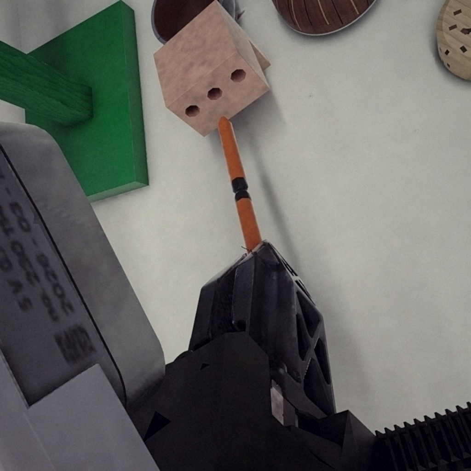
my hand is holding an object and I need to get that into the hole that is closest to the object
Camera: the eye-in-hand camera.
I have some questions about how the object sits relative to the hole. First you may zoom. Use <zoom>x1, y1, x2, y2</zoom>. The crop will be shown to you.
<zoom>170, 80, 280, 190</zoom>
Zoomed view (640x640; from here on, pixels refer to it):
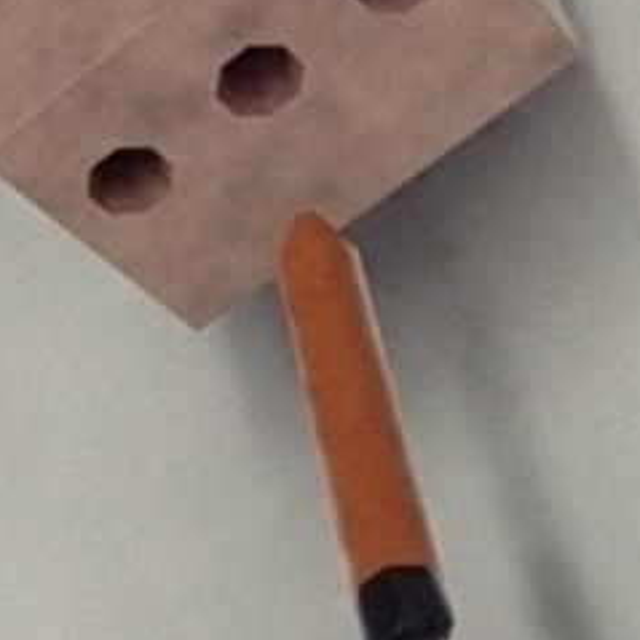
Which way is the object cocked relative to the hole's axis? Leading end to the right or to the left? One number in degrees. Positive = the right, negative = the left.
3
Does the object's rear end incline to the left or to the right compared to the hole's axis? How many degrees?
Left, 3°
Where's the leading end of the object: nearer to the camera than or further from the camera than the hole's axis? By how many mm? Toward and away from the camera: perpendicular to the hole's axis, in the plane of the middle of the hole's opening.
Nearer, 0.3 mm
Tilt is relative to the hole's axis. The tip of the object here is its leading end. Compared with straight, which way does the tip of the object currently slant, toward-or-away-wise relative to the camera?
Away from the camera
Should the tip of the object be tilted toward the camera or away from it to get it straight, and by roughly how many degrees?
Toward the camera, 10°
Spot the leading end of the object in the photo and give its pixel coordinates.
[307, 222]
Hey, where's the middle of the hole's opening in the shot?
[259, 81]
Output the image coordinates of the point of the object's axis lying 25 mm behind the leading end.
[351, 401]
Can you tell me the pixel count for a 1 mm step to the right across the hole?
11.0
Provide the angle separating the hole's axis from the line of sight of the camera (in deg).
42°
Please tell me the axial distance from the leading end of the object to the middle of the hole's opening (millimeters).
18.8 mm
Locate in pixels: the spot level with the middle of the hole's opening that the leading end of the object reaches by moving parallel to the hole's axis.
[259, 79]
